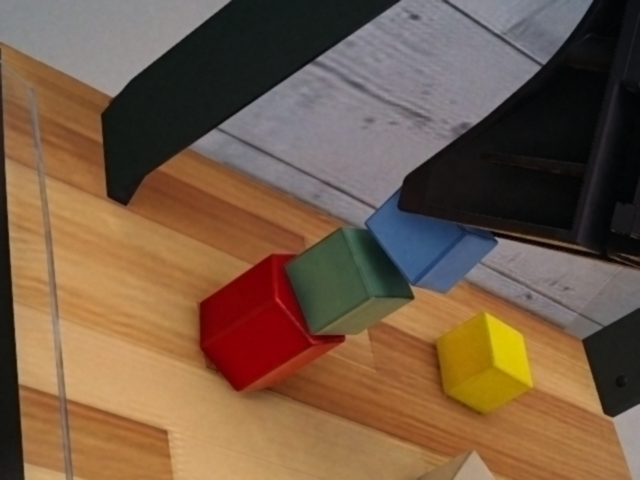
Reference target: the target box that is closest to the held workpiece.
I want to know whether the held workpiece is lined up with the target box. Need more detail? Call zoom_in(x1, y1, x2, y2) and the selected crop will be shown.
zoom_in(320, 200, 490, 370)
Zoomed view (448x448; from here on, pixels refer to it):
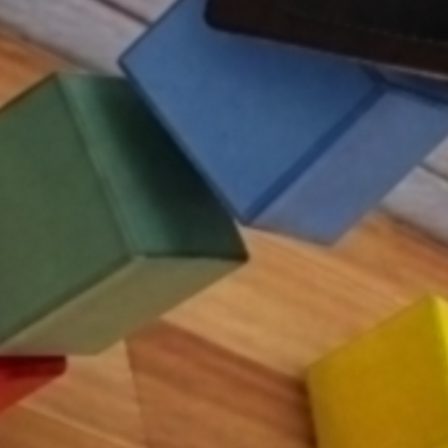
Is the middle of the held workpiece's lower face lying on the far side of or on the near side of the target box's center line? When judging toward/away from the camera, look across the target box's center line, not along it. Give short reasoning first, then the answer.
Leading end at [222, 156], target box at [157, 164]
Gap along the axis ≈ 7.5 mm
Pushed straight on, it lands at [181, 182]
Its miss has a component of 10.8 px to the far side
Scale that way ≈ 3.51 px/mm
Offset = 10.8 / 3.51 = 3.1 mm
Answer: Far side
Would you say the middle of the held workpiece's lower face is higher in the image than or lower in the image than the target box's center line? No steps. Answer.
Lower
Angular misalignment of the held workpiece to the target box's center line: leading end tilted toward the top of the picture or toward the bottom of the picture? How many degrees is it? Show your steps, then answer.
Leading end at [222, 156]
10 mm back along its center line: [274, 107]
If it were straight, that would be at [278, 121]
The difference has a component of 14.2 px toward the top of the picture
At about 7.45 px/mm, that's 14.2 / 7.45 = 1.9 mm
Its rear end leans asin(1.9 / 10) = 11° that way, so its leading end points toward the bottom of the picture
Answer: Down, 11°
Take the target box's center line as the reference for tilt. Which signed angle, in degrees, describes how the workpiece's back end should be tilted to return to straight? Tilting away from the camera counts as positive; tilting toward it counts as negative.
-12°
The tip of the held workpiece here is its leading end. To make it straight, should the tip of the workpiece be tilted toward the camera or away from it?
The tip should be tilted 12° away from the camera.
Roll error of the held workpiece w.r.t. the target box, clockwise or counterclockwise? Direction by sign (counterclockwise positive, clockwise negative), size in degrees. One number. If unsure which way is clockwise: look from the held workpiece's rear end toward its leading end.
0
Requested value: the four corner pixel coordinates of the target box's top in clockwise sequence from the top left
[55, 65], [176, 77], [256, 261], [136, 257]
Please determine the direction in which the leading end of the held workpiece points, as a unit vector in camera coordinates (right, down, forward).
[-0.68, 0.67, 0.29]
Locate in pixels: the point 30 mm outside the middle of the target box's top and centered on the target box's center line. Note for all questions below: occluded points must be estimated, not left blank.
[325, 57]
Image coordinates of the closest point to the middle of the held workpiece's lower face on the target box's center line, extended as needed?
[198, 138]
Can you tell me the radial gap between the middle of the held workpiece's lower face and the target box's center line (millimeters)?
4.9 mm
